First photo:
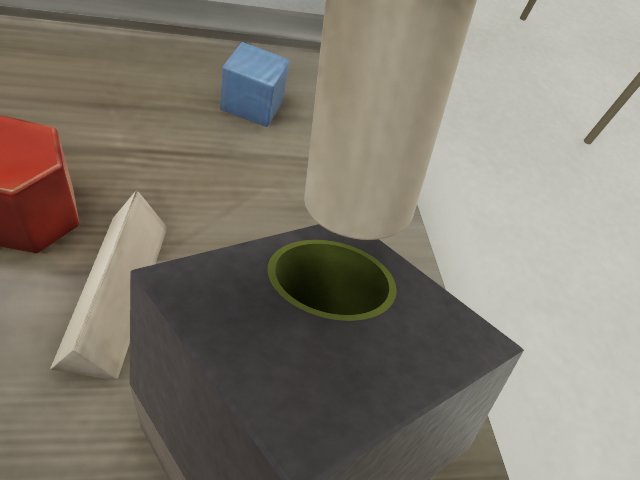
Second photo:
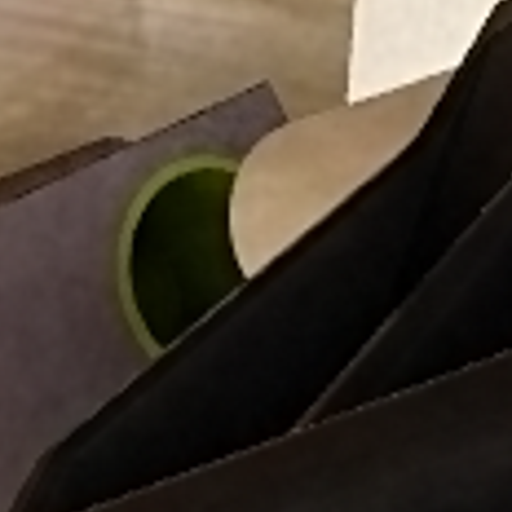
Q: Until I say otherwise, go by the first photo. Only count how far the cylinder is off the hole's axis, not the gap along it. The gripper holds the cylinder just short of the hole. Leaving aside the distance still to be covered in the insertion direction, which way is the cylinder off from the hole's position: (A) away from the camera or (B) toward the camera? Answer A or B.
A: A

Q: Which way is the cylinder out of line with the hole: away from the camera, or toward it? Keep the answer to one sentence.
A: It is out of line away from the camera.

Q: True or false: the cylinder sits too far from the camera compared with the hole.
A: True

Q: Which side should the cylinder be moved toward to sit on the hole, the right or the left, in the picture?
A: left

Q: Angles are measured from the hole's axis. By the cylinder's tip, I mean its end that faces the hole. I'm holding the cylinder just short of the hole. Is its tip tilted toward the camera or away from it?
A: Away from the camera.

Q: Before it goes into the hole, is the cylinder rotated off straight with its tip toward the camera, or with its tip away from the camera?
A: It's rotated with its tip away from the camera.

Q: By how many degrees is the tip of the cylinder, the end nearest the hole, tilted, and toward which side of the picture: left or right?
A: 3° to the right

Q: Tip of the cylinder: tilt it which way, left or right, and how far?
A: 3° to the left

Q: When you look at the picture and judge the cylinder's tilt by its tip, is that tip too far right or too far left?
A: The tip is too far right.
